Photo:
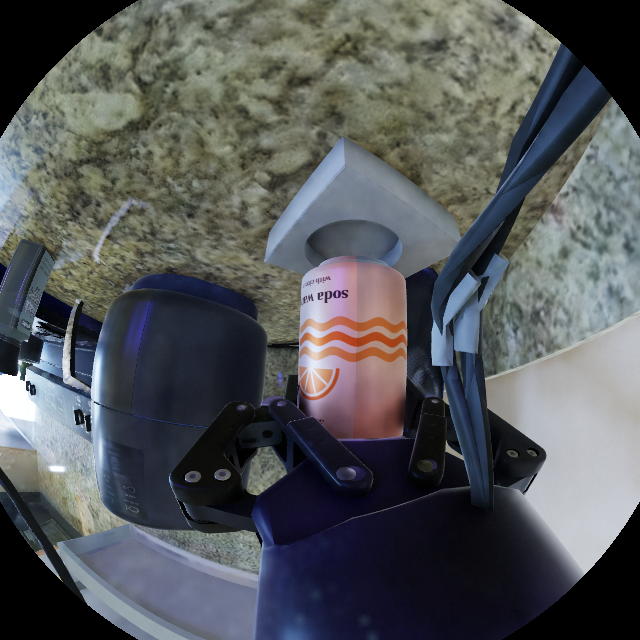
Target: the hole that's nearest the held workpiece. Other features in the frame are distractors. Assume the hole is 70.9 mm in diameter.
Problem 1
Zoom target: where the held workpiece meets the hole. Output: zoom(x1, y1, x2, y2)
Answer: zoom(30, 170, 420, 560)
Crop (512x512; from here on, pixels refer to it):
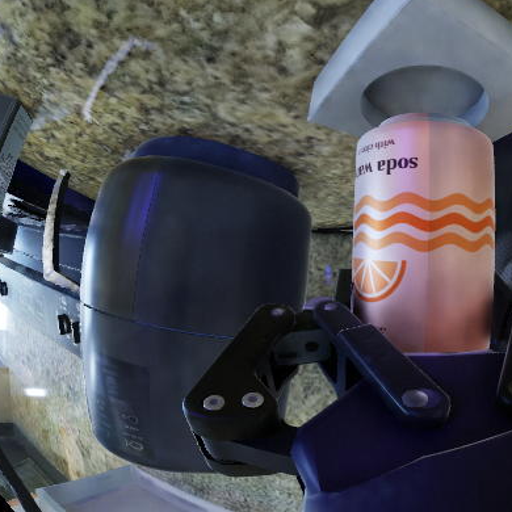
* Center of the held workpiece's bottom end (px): [425, 129]
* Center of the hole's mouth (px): [424, 108]
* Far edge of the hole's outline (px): [425, 140]
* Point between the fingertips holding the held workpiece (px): [416, 283]
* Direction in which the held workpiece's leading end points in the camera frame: [0.03, -0.99, 0.13]
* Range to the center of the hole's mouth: 18.5 cm
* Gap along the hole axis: 0.0198 m
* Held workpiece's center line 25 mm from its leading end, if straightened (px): [425, 175]
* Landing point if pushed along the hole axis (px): [424, 97]
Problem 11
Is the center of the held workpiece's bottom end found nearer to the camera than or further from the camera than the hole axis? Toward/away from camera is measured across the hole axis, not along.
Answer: Nearer
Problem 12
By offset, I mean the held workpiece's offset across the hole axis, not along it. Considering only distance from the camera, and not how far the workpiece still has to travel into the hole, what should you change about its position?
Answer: Move it farther from the camera
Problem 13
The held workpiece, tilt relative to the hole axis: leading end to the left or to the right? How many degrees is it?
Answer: 1° right
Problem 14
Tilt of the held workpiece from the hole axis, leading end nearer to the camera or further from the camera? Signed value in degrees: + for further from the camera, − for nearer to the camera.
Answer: -13
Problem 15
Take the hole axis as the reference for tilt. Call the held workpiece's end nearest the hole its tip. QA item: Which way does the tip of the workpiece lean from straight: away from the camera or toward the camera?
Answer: The tip leans 13° toward the camera.
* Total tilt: 13°
